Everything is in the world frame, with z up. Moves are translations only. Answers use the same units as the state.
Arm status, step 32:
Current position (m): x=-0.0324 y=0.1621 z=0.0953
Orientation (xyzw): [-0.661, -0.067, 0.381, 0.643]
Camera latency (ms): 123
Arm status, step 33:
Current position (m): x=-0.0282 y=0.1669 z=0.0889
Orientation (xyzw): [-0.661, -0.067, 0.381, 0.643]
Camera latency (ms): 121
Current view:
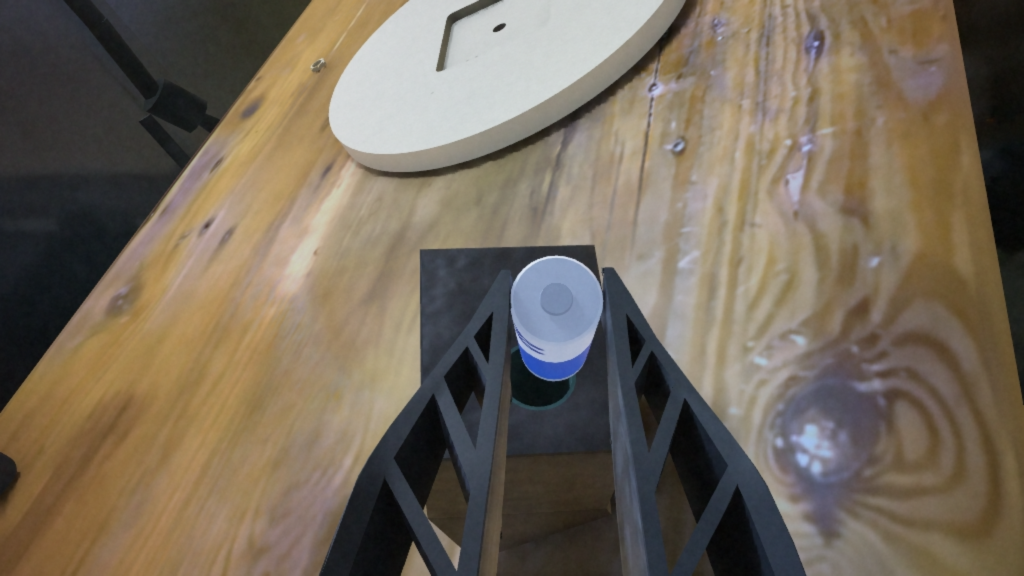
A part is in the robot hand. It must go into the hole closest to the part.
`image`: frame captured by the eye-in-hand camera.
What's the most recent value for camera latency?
121 ms

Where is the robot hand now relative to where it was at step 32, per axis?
x=0.0042 y=0.0048 z=-0.0064
